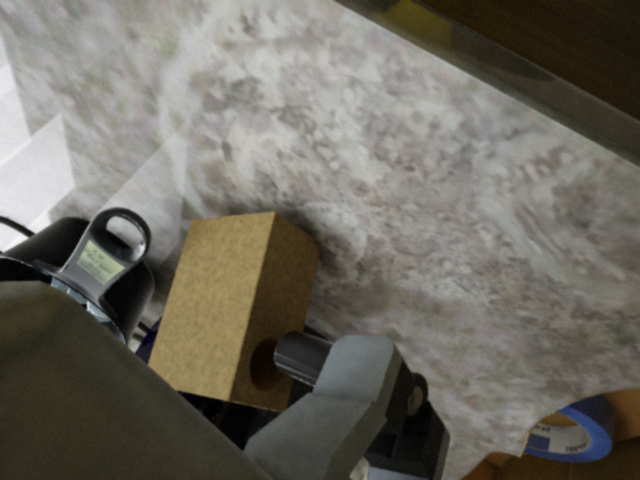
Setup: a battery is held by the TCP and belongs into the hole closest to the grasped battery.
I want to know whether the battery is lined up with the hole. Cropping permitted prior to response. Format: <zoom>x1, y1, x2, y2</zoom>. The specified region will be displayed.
<zoom>220, 300, 370, 450</zoom>
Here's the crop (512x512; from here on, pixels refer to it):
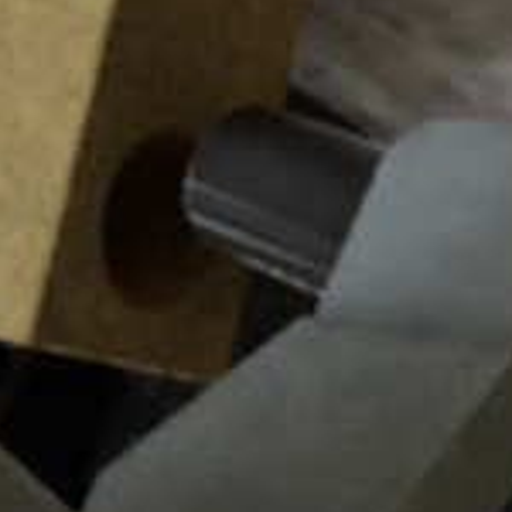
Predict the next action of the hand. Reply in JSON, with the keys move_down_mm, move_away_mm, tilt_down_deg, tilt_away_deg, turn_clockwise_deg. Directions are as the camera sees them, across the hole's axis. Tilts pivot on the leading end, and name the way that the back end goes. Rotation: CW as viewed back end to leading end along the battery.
{"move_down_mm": 5.2, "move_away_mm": -0.5, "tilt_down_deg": -10, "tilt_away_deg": 7, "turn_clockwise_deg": 0}
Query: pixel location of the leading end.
x=238, y=174
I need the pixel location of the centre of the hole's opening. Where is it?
x=164, y=220
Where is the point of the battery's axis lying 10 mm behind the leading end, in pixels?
x=309, y=202
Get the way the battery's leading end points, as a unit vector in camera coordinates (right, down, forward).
[-0.69, -0.10, 0.72]
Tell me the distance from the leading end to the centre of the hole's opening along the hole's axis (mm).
8.1
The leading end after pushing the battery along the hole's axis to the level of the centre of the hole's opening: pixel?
x=175, y=167
